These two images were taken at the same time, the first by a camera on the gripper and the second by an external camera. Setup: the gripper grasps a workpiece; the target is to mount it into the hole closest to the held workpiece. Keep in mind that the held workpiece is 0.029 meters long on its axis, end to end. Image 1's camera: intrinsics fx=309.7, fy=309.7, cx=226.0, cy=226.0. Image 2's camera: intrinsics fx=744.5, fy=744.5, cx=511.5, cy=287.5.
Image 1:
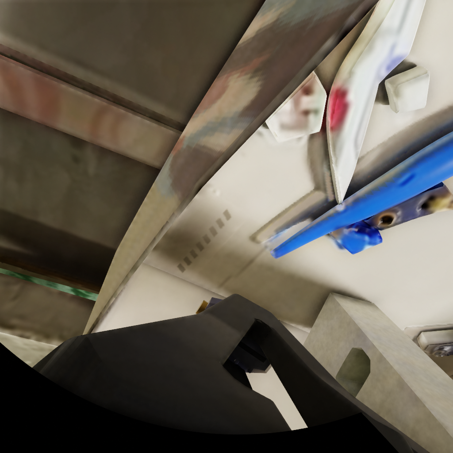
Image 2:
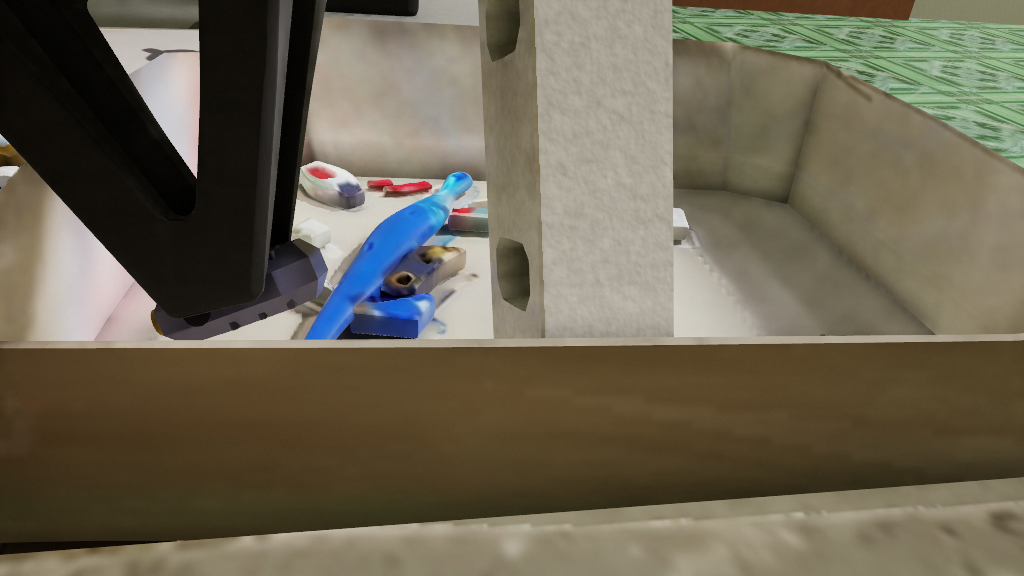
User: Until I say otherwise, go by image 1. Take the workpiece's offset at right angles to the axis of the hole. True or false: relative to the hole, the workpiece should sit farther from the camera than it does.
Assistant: True
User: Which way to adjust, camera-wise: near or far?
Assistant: Far.
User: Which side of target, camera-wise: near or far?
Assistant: Near.
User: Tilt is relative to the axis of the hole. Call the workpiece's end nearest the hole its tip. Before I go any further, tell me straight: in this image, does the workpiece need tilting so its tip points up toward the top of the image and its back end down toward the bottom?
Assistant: Yes
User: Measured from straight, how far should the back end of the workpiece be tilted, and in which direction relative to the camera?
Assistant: 7°, toward the camera
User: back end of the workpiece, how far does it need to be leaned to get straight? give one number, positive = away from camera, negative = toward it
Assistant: -7°
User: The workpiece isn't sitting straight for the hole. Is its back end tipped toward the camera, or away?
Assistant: Away
